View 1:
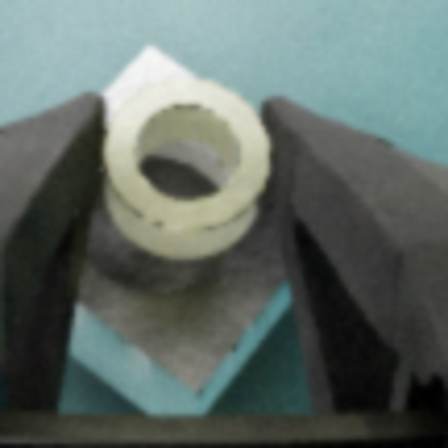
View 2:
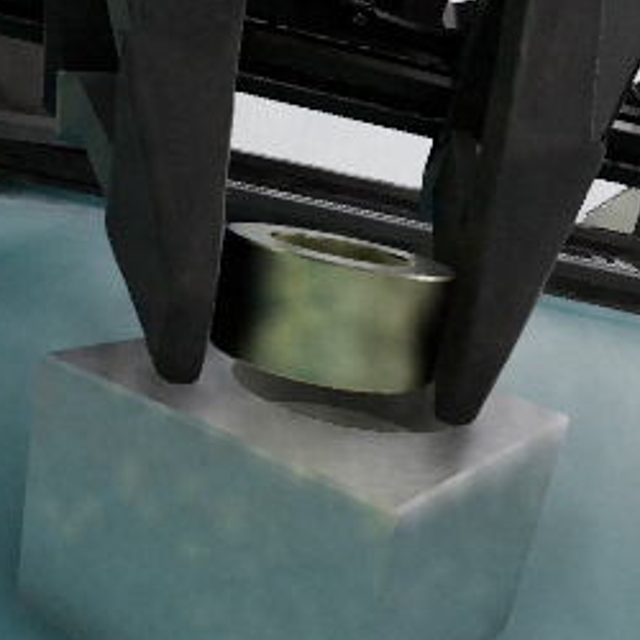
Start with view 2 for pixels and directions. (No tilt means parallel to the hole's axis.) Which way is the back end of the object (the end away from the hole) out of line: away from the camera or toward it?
Away from the camera
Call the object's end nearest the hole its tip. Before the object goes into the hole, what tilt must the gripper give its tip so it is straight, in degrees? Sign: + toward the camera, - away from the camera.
-2°
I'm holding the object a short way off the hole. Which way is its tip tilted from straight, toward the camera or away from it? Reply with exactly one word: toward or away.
toward
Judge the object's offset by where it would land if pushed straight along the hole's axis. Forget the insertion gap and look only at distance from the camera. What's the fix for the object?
Move it away from the camera.
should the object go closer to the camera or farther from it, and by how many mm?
farther from the camera, 3.6 mm
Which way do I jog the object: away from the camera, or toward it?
away
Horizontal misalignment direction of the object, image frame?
left
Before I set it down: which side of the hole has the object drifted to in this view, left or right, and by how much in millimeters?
Left, 3.9 millimeters
